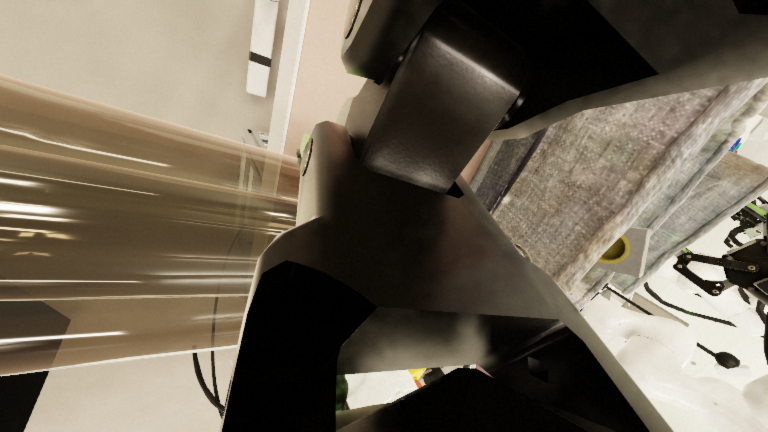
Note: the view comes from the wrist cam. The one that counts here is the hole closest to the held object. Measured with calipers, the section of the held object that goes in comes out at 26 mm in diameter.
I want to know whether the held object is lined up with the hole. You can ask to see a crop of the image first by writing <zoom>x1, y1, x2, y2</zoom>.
<zoom>430, 120, 690, 380</zoom>
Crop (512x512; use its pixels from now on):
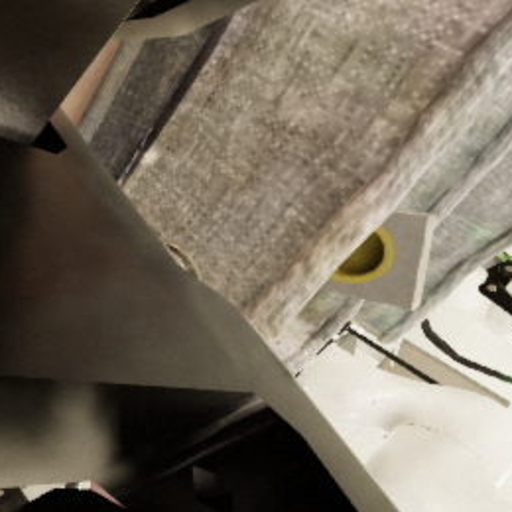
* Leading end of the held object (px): (159, 286)
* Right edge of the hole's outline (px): (384, 252)
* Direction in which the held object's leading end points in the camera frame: [0.81, 0.16, 0.56]

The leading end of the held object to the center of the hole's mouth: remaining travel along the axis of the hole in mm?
Unclear from this far: roughly 168 to 203 mm. A closer look would settle it.
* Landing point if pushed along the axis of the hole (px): (350, 234)

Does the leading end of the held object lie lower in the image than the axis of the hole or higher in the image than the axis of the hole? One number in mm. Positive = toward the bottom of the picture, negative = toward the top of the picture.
-7.2

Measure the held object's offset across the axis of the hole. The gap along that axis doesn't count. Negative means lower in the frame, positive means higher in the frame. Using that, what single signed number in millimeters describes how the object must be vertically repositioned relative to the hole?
-7.2 mm

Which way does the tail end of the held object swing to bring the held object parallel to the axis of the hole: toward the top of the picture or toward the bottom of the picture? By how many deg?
Unclear from this view: somewhere between 6° up and 22° down. I'd look again from closer, or from another side.

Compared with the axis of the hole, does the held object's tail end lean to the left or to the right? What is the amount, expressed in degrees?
Can't tell exactly from this view: somewhere between 19° left and 9° right. A closer look or another angle would help.
